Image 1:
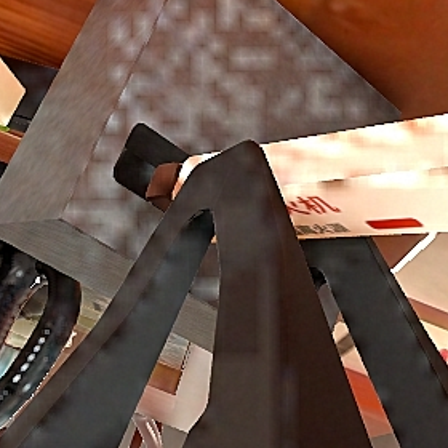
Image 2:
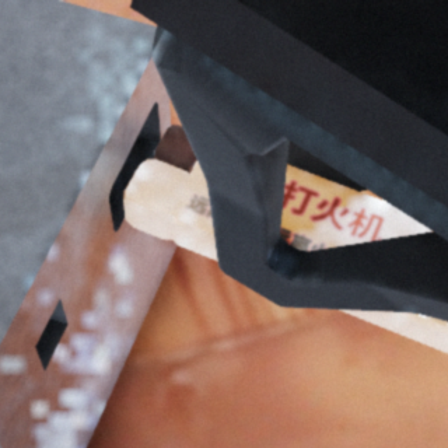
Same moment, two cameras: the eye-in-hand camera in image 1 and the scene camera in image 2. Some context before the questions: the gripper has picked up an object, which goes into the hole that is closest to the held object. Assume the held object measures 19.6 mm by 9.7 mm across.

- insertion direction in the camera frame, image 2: [-0.94, -0.29, 0.16]

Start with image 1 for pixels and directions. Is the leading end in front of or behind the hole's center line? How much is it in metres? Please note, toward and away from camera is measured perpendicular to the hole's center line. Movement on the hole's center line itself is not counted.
0.000 m
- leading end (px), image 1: [179, 203]

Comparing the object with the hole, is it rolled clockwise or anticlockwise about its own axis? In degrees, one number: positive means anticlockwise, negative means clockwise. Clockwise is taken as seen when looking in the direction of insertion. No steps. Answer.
1
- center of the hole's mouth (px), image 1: [167, 176]
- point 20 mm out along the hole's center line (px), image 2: [236, 196]
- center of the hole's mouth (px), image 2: [136, 167]
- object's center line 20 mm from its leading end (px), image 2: [243, 209]
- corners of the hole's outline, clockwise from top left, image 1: [137, 118], [220, 176], [196, 233], [109, 177]

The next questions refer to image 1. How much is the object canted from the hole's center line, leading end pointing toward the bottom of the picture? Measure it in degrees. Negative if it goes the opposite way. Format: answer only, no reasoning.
0

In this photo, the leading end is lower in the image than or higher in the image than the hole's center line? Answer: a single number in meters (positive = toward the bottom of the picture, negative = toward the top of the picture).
0.006

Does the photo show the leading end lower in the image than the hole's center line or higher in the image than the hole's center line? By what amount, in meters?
0.006 m lower
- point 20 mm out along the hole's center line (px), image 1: [227, 168]
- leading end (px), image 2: [142, 170]
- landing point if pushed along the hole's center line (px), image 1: [171, 204]
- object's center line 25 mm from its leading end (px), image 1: [266, 194]

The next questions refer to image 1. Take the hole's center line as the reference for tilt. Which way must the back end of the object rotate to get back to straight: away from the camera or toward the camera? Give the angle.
Toward the camera, 5°
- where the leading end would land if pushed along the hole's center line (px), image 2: [127, 165]
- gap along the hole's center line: 0.003 m

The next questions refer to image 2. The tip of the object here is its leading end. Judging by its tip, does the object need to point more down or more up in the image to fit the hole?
down

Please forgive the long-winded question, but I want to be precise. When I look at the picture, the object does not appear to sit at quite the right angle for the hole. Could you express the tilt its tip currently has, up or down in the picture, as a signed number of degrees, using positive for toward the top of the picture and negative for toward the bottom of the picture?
+5°
